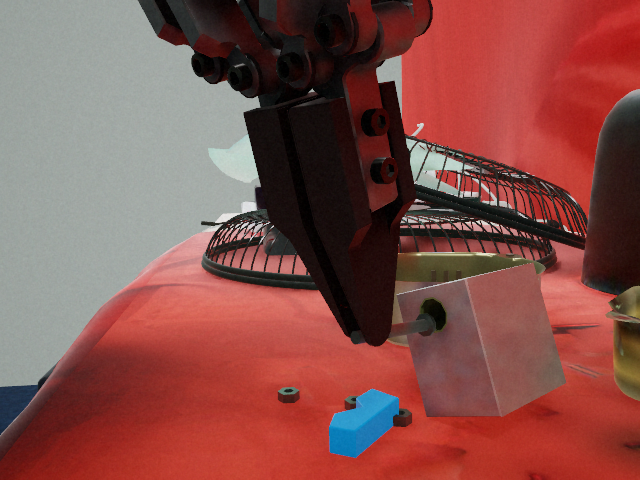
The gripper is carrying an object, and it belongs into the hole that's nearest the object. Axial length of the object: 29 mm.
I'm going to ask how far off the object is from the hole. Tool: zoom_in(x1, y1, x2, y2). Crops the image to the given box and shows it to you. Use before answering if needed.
zoom_in(390, 280, 490, 380)
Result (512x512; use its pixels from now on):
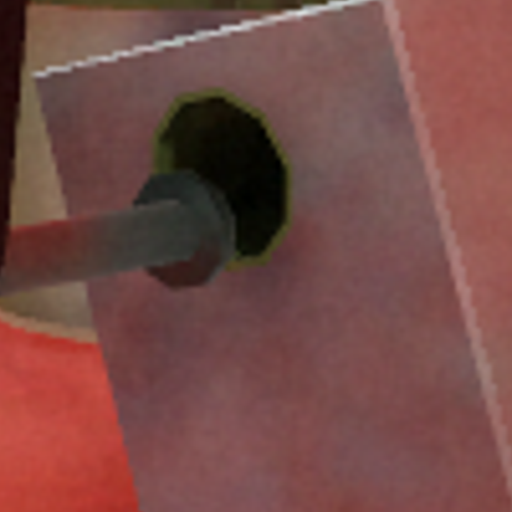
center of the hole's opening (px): (220, 179)
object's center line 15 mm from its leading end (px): (16, 260)
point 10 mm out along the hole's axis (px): (98, 214)
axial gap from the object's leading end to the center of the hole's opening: 1.7 mm
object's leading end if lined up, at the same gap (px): (200, 185)
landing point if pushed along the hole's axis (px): (224, 219)

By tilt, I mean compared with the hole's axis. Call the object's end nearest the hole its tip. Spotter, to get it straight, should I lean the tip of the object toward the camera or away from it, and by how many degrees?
Toward the camera, 2°

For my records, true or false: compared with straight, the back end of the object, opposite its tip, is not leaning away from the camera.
True

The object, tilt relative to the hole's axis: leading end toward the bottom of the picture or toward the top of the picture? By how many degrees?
down, 4 deg
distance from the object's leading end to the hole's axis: 2.2 mm
